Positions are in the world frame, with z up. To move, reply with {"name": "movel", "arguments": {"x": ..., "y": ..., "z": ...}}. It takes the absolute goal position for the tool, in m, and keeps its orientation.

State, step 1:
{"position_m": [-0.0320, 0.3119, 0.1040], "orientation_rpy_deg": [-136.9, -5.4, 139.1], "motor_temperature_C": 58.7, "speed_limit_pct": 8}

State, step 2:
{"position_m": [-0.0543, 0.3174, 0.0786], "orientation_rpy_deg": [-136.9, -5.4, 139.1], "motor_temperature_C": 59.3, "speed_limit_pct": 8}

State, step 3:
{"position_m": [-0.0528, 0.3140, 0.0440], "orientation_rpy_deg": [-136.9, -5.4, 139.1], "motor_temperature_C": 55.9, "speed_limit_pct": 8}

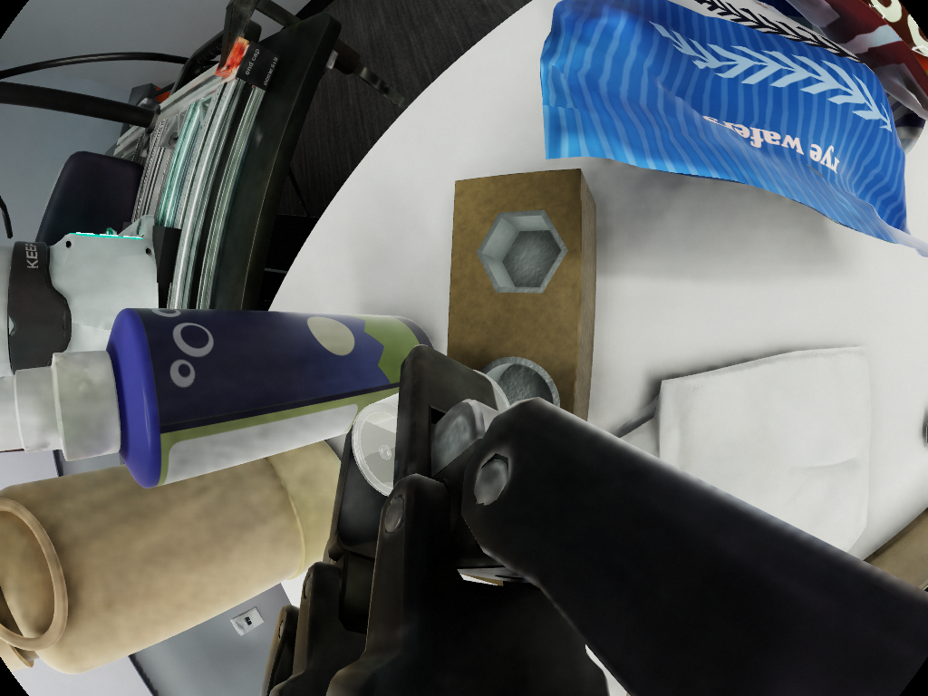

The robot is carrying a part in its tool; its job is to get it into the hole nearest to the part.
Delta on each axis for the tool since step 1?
[-0.0208, 0.0021, -0.0600]
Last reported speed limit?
8%
